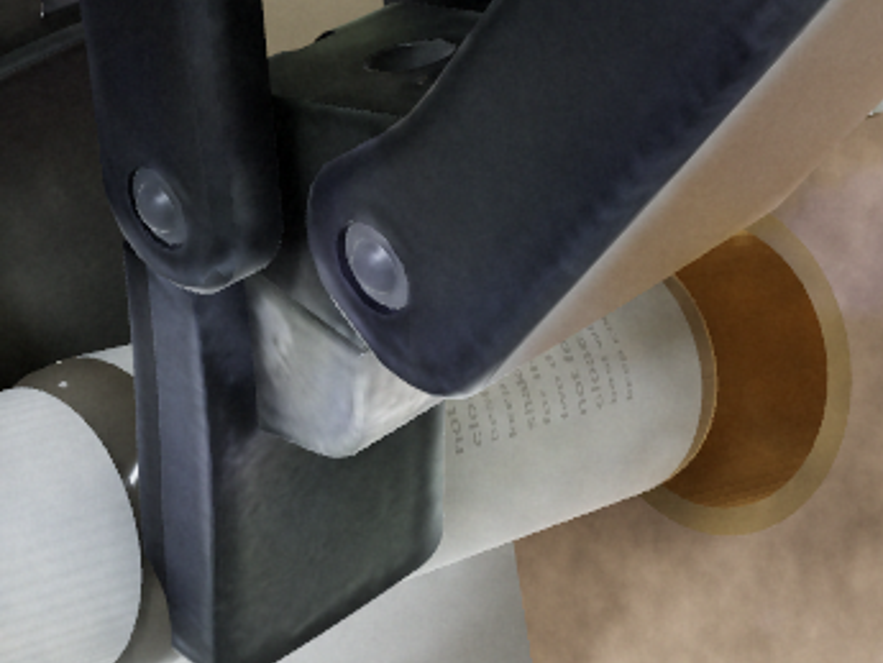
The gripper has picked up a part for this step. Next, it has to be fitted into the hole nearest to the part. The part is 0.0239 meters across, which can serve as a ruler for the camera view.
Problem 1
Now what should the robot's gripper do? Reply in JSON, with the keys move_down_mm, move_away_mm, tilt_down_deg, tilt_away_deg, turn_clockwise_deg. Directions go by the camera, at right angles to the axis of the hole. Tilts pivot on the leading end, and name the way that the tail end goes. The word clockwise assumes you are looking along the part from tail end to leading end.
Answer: {"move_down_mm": 1.6, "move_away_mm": -8.3, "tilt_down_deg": -4, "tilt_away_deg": -1, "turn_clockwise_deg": 0}
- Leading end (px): [627, 362]
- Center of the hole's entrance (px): [710, 365]
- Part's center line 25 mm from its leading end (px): [438, 418]
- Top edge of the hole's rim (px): [685, 223]
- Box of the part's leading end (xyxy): [536, 241, 725, 483]
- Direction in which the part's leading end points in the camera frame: [0.58, -0.15, 0.80]
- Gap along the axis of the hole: 2.0 mm
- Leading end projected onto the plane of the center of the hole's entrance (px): [641, 360]
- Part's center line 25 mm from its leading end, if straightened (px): [436, 395]
